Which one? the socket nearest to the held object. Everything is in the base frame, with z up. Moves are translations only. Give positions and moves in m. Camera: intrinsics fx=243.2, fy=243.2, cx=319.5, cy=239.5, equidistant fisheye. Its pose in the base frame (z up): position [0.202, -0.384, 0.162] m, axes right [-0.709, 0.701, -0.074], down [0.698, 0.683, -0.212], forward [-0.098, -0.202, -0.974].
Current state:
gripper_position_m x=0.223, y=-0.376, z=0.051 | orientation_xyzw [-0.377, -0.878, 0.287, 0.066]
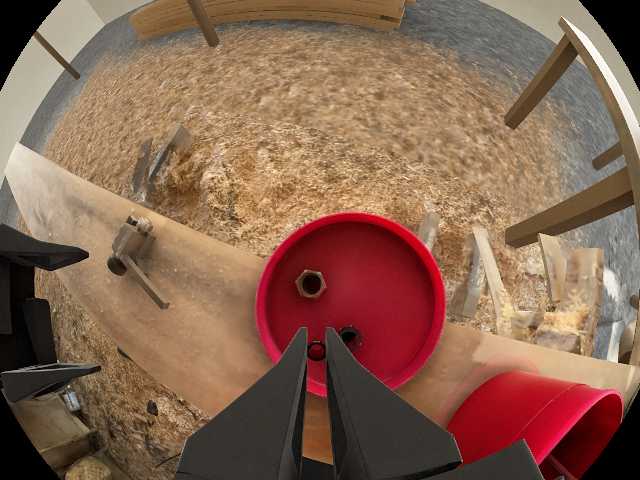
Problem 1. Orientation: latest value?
[-0.377, -0.878, 0.287, 0.066]

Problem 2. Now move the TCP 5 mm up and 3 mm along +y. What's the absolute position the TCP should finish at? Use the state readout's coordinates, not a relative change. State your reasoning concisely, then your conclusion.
Now at x=0.223, y=-0.376, z=0.051
Move by x=0.000, y=0.003, z=0.005
x: 0.223 + 0.000 = 0.223
y: -0.376 + 0.003 = -0.373
z: 0.051 + 0.005 = 0.056
Final answer: x=0.223, y=-0.373, z=0.056
